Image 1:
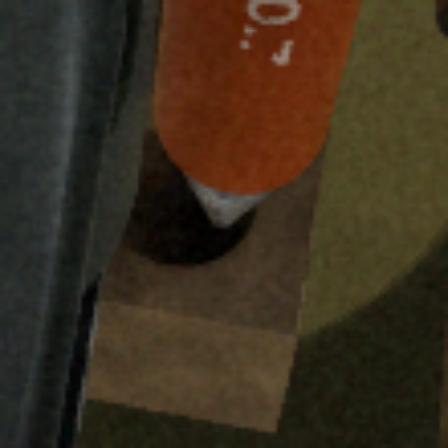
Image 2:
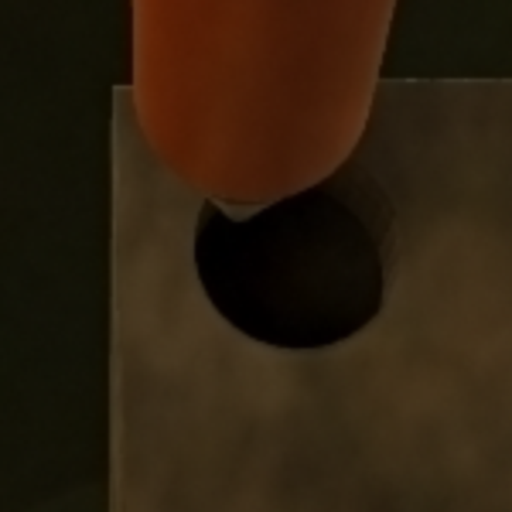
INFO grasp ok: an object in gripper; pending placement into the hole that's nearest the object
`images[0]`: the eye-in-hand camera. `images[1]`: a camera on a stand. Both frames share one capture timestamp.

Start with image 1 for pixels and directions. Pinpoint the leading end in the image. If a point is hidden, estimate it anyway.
(221, 218)
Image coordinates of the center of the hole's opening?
(180, 191)
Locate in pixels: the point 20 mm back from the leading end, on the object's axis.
(238, 124)
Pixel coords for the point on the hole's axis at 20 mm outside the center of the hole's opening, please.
(194, 73)
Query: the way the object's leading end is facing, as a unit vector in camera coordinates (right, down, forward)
[-0.04, 0.51, 0.86]
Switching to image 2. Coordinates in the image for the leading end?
(238, 209)
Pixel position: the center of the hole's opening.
(298, 245)
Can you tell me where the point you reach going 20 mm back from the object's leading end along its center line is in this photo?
(250, 104)
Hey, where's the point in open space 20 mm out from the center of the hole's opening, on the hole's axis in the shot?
(322, 178)
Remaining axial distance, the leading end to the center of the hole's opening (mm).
1.1 mm
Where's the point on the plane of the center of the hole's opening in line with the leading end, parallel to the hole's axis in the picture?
(237, 212)
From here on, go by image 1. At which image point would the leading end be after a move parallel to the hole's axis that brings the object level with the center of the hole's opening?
(220, 224)
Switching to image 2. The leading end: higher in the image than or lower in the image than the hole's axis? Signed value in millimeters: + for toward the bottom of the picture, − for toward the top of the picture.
-1.9
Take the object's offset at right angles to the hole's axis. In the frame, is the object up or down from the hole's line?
It's up from the line in the frame.
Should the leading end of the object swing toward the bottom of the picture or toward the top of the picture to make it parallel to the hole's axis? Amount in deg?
5° up
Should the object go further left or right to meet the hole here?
right
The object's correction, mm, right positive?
3.5 mm
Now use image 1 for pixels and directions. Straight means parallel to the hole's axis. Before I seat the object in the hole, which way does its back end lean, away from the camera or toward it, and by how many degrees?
Toward the camera, by 5 degrees.
